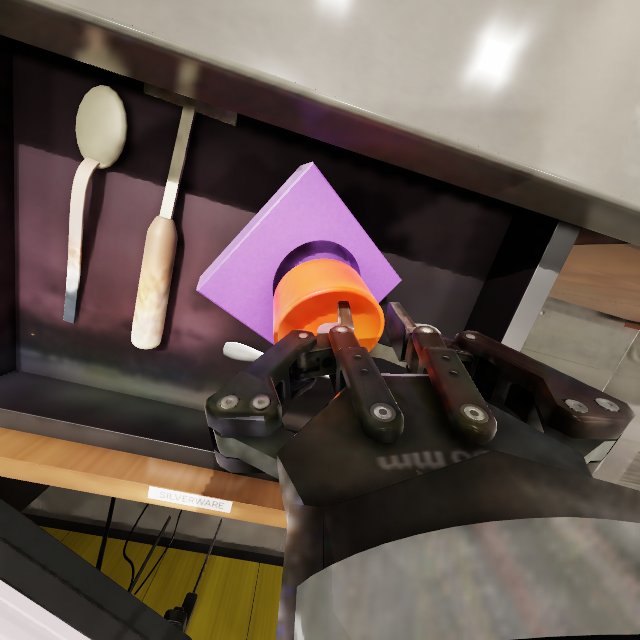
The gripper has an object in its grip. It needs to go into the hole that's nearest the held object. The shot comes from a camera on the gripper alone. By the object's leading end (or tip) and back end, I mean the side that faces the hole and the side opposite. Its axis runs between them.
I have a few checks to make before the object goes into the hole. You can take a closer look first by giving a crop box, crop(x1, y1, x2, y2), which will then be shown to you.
crop(210, 200, 400, 390)
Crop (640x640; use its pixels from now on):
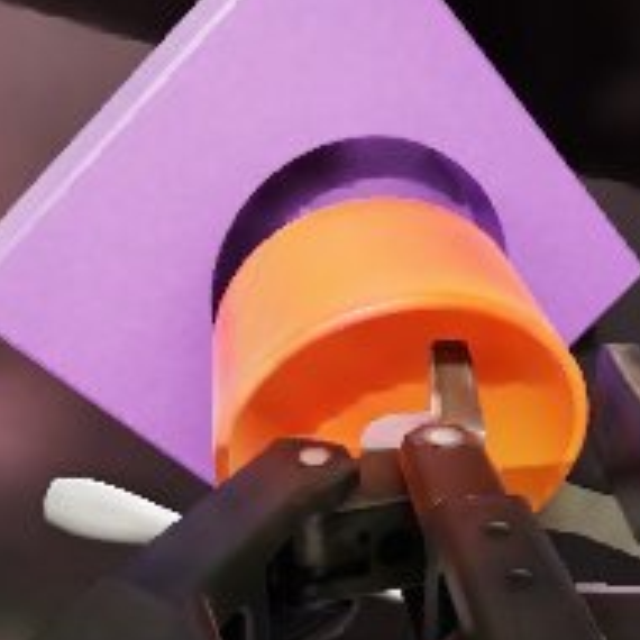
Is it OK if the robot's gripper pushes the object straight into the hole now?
No. Tilt the object's back end 7 deg right and 14 deg toward the top of the picture, pivoting on its leading end. Shift the object 2.3 mm right and 4.2 mm toward the top of the picture. Then guide it straight in.
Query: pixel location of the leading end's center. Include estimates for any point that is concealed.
(367, 331)
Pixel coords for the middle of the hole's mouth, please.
(367, 296)
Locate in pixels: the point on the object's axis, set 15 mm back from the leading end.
(383, 382)
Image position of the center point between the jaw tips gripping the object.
(527, 387)
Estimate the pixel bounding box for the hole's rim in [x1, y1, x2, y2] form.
[210, 135, 508, 434]
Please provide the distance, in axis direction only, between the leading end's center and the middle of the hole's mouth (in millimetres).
7.6
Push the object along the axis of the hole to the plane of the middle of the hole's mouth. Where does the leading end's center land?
(355, 318)
